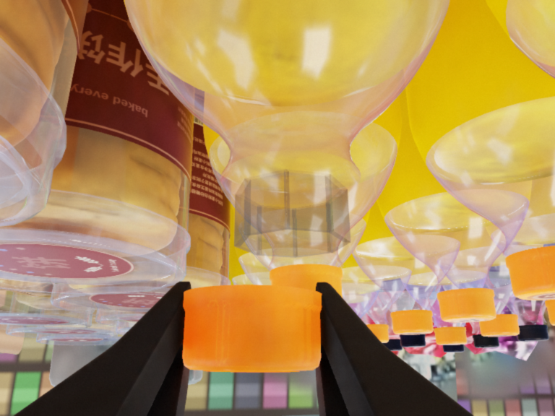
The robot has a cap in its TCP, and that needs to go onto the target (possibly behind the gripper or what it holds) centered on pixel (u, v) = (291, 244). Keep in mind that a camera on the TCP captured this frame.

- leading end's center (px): (253, 295)
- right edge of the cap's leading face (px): (322, 295)
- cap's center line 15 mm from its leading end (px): (251, 364)
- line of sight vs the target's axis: 75 degrees
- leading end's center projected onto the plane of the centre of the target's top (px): (253, 250)
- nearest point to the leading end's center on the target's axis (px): (292, 290)
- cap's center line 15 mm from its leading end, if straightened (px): (252, 364)
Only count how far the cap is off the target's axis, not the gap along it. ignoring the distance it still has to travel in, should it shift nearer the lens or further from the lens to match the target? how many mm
nearer the lens, 5.7 mm
